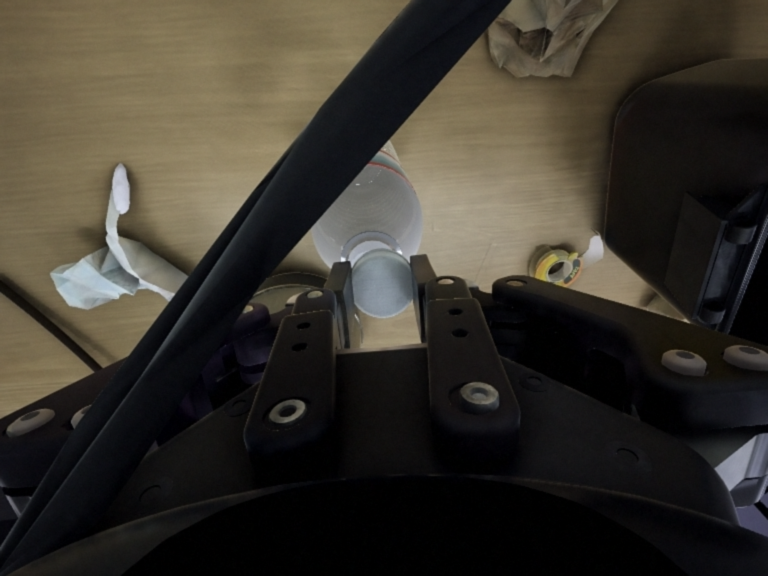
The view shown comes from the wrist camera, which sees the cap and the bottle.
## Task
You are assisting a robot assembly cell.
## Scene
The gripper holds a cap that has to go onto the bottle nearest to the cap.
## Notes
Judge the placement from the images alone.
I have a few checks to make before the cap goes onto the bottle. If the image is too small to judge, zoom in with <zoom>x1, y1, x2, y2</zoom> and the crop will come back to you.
<zoom>330, 200, 450, 320</zoom>
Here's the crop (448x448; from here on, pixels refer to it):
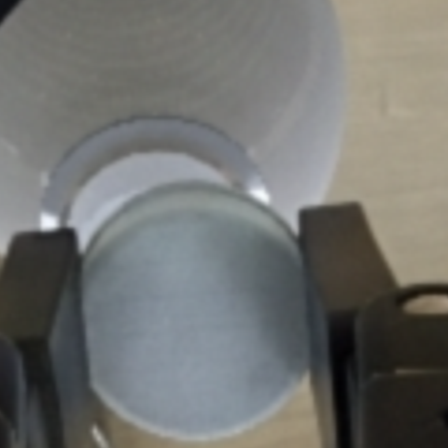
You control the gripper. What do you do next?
Tilt the cap's back end 2.5° right and 15.1° to the far side, pivoting on its leading end. Move the cap 3 mm left. Then slide it straight on.
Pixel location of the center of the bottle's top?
[161, 269]
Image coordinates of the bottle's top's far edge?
[173, 344]
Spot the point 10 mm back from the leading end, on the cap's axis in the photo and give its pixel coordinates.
[195, 326]
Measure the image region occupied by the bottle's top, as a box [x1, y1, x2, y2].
[69, 188, 252, 344]
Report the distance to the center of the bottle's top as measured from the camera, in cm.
15.7 cm
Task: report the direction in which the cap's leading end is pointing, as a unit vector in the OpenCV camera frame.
[-0.02, -0.34, 0.94]
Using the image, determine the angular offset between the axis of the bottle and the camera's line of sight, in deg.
32.0°
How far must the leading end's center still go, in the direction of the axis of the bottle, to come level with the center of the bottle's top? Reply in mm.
5 mm
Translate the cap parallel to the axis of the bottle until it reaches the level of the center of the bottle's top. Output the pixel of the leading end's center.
[190, 273]
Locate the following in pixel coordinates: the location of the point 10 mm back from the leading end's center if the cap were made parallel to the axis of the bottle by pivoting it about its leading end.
[202, 346]
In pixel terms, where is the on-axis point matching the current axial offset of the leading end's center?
[164, 293]
